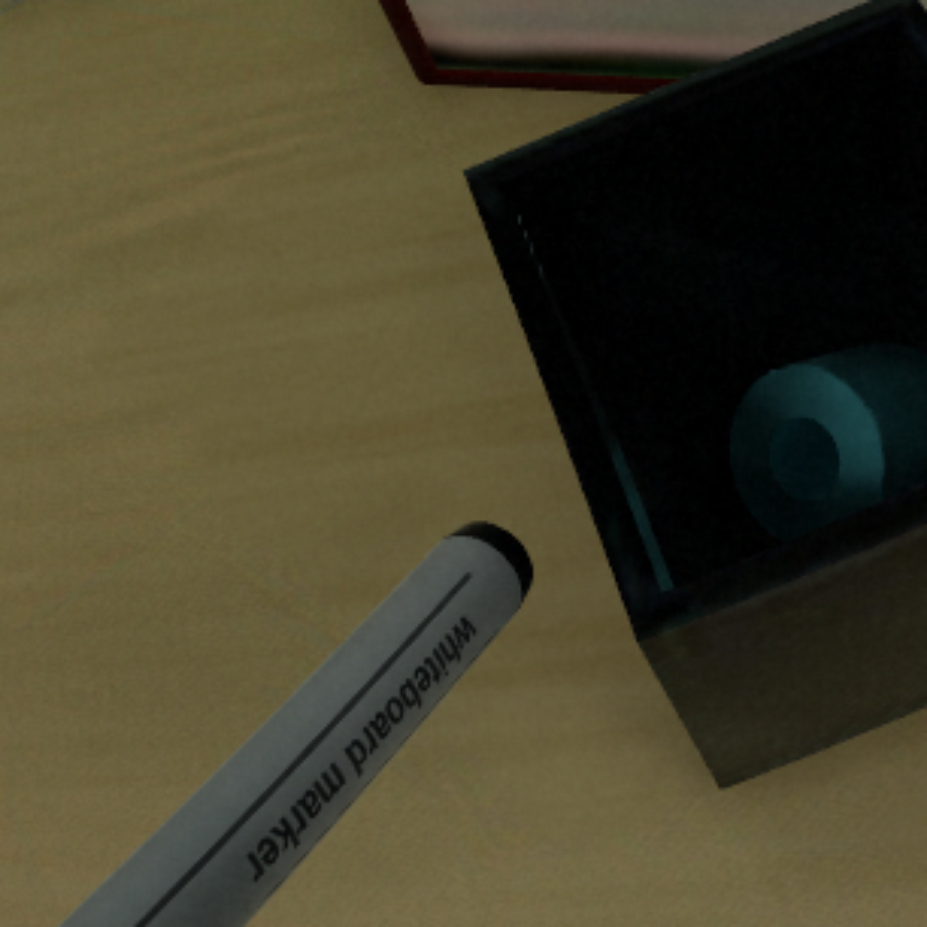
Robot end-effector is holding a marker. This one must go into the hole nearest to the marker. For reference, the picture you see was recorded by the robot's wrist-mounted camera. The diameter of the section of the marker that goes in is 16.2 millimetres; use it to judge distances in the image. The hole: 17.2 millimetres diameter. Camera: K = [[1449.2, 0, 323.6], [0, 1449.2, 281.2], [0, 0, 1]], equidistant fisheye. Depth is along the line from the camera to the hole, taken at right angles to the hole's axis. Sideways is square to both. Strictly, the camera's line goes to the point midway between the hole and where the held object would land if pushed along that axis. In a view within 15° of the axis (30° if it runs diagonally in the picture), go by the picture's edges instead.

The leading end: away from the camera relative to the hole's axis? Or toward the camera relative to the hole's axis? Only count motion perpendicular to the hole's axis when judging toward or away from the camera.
toward

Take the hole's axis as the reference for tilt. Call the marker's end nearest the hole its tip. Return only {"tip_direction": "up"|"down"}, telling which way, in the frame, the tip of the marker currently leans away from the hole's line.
{"tip_direction": "up"}

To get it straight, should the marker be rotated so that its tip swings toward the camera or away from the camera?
Toward the camera

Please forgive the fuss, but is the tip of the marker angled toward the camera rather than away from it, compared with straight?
No
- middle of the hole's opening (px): [803, 458]
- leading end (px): [494, 557]
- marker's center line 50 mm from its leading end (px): [317, 754]
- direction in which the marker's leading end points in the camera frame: [0.55, -0.39, 0.74]
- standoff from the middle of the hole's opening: 90.7 mm
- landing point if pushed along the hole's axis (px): [812, 450]
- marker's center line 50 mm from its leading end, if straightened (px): [230, 637]
